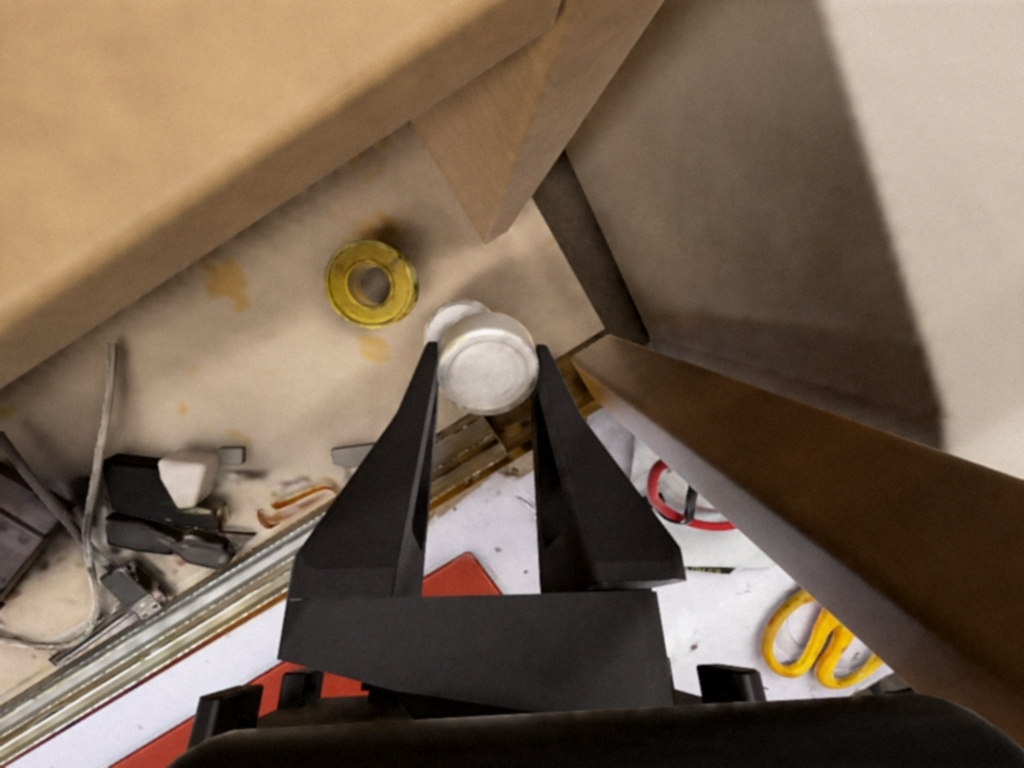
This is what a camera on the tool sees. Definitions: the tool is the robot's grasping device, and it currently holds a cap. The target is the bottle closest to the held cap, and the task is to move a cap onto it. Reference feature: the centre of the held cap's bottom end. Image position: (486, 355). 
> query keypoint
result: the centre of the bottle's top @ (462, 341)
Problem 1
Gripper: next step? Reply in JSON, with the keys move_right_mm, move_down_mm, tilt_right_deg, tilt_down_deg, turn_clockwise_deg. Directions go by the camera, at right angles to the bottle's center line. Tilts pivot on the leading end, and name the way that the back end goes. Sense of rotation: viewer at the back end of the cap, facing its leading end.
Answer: {"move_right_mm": -8.2, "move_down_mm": -3.7, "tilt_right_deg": 1, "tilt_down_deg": -23, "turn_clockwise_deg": 0}
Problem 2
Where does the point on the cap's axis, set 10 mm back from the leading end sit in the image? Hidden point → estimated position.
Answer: (487, 372)
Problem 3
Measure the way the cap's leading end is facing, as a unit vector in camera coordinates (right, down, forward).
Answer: [-0.07, -0.58, 0.81]
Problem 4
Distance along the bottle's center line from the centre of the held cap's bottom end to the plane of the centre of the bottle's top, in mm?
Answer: Can't tell exactly from nearly end-on: probably 6 to 22 mm. A side view would settle it.
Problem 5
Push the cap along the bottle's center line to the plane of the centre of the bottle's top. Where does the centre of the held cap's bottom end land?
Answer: (486, 352)
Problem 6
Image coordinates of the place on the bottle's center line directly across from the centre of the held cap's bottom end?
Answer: (461, 344)
